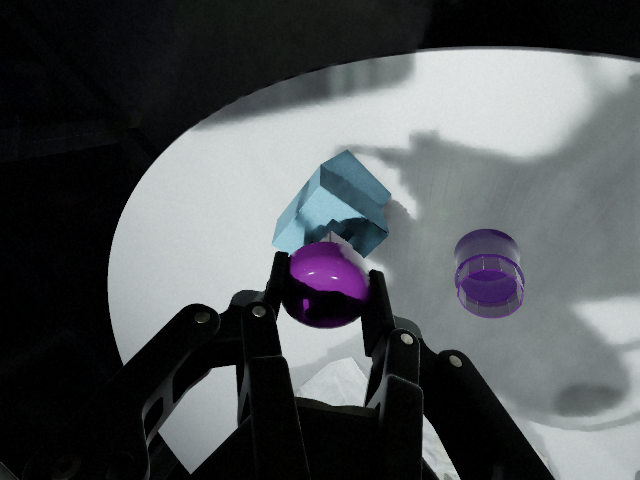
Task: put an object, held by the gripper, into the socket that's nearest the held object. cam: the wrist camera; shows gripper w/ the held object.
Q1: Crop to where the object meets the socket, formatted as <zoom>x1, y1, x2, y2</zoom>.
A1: <zoom>240, 170, 420, 350</zoom>
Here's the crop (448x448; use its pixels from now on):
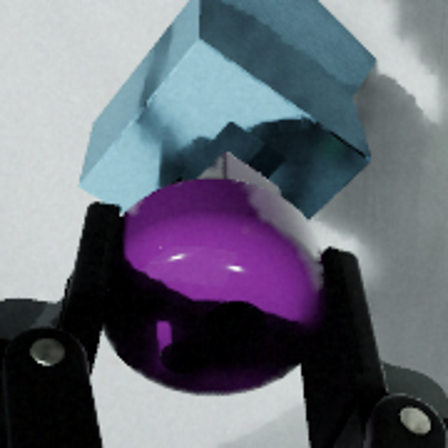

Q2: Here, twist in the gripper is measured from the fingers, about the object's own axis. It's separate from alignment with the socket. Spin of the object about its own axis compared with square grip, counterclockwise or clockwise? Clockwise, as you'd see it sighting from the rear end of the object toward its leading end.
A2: Clockwise

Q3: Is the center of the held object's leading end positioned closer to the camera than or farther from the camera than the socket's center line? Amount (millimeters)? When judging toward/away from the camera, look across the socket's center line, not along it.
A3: Closer, 10.2 mm

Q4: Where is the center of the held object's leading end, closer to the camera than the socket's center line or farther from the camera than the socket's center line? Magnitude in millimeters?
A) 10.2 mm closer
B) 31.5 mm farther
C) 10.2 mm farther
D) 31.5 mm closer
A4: A
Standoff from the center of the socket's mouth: 26.4 mm

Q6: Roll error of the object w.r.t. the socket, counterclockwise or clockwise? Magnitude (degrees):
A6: Clockwise, 2°
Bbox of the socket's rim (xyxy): [159, 119, 287, 233]
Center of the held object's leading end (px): x=212, y=207
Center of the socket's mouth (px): x=222, y=179
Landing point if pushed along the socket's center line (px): x=212, y=146
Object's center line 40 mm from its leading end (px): x=212, y=336
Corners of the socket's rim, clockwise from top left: x=230, y=119, x=287, y=158, x=214, y=233, x=159, y=199
